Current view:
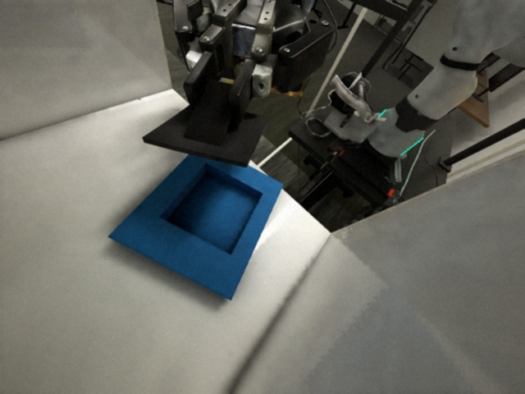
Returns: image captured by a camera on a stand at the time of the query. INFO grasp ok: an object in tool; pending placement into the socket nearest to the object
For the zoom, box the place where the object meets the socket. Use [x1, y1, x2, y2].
[70, 40, 330, 300]
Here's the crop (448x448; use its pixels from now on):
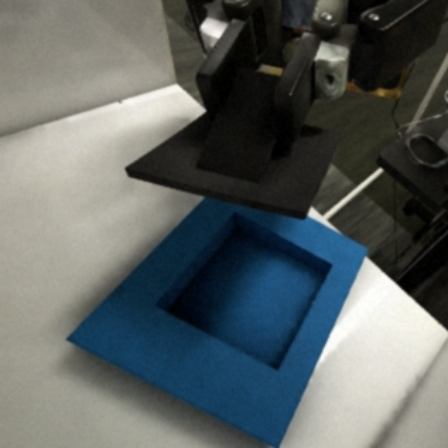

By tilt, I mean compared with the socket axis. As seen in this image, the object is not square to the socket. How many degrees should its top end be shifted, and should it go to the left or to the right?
7 degrees, to the right

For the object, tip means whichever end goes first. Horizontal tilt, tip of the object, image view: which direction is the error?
Right

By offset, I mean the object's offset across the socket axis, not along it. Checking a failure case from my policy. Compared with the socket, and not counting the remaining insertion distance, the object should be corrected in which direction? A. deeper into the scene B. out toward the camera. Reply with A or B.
B

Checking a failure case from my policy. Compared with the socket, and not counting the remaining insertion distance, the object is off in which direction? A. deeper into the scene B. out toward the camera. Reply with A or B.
A

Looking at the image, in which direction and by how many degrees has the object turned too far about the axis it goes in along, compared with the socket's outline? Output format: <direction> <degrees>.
counterclockwise 9

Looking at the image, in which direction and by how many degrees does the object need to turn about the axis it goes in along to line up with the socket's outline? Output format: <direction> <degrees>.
clockwise 9

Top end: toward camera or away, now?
away

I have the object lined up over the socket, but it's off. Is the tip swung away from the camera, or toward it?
Toward the camera.

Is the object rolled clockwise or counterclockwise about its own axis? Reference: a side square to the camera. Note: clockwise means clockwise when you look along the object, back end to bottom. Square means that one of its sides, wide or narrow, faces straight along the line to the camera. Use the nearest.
Clockwise
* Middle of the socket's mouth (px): (254, 282)
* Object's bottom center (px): (252, 157)
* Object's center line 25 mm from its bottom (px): (247, 93)
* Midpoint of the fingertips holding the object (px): (246, 115)
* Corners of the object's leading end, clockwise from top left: (128, 179), (217, 112), (342, 141), (304, 223)
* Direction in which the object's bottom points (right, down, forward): [-0.13, 0.66, 0.74]
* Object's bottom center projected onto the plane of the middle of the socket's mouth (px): (248, 230)
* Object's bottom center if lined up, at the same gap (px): (260, 222)
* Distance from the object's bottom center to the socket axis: 34 mm
